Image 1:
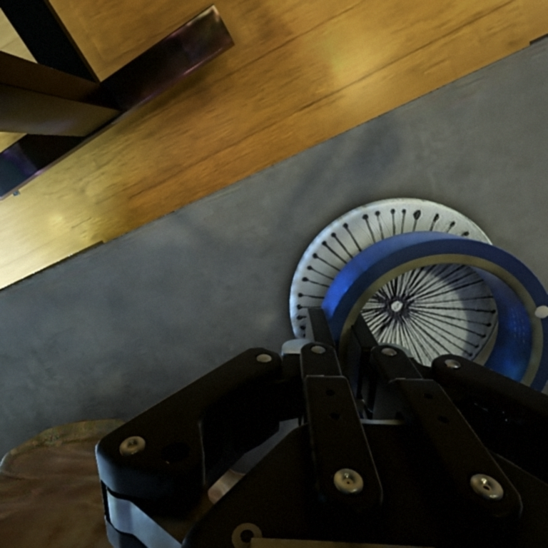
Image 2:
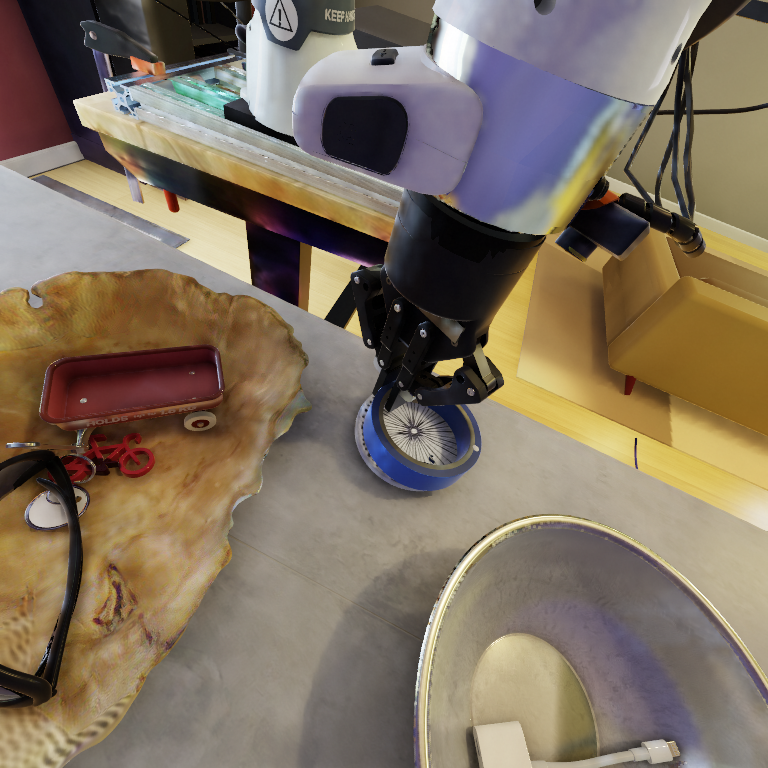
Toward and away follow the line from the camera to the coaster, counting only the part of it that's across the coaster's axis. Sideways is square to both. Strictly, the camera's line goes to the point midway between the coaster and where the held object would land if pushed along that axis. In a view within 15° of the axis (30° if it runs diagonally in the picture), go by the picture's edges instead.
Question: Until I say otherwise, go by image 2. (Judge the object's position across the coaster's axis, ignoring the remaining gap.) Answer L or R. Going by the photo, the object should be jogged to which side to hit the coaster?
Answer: L
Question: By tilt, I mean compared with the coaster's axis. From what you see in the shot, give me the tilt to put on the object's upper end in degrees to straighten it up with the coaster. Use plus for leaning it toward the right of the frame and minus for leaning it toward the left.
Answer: -3°
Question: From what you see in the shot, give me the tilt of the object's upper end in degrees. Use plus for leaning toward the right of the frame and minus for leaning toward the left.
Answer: 3°
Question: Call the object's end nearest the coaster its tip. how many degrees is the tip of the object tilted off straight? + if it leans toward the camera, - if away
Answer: +5°
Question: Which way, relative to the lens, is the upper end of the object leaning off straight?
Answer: Away from the lens
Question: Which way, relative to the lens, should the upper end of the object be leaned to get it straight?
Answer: Toward the lens
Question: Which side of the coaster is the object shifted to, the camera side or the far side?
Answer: The camera side, 10.1 mm.
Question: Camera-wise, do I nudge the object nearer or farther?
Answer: farther
